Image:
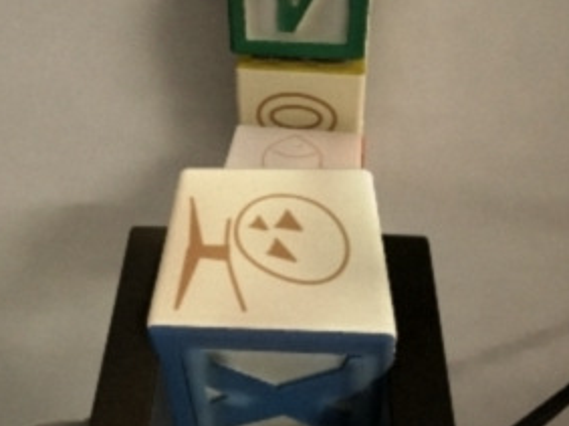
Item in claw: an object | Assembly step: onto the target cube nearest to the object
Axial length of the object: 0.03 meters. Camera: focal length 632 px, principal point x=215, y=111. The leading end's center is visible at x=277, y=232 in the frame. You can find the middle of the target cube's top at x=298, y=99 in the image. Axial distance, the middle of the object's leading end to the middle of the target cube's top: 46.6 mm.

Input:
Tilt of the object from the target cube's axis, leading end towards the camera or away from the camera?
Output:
away

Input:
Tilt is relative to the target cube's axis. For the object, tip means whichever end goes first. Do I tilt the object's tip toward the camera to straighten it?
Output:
Yes.

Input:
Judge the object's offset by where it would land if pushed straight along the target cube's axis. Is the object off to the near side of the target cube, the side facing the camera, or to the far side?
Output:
near

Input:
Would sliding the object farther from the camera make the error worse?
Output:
No

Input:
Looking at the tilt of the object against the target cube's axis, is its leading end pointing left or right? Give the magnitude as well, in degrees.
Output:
left, 6°

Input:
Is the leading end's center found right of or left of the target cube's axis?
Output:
right

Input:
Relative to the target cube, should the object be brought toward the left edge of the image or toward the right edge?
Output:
It should be brought toward the left edge.
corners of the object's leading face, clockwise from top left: x=180, y=165, x=372, y=165, x=364, y=292, x=199, y=287
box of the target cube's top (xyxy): [233, 66, 366, 130]
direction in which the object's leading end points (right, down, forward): [0.11, -0.57, 0.81]
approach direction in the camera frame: [0.21, -0.58, 0.79]
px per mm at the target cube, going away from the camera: 3.5
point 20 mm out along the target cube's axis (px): x=287, y=153
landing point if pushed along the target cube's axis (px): x=305, y=82
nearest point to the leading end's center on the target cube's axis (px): x=268, y=250
